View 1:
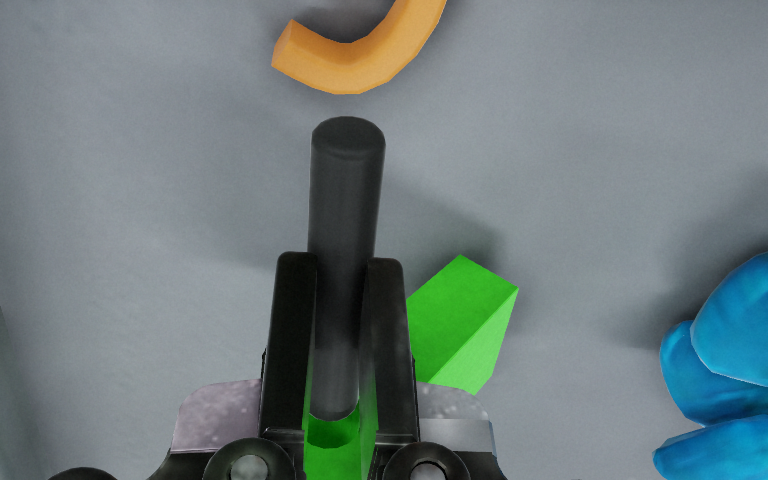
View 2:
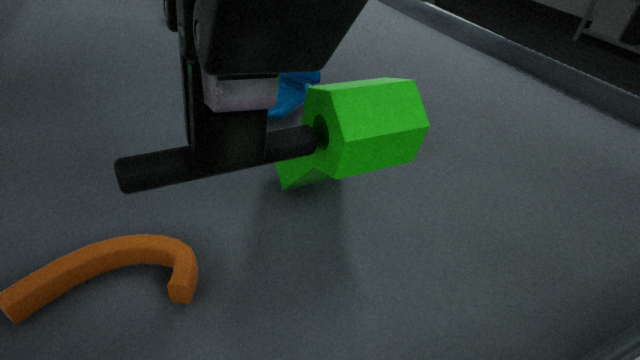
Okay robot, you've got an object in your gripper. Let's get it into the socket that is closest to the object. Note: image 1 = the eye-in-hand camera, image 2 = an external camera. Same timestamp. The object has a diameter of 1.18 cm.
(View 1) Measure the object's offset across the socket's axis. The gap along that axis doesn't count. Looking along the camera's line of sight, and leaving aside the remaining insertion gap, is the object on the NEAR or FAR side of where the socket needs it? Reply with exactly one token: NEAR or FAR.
FAR
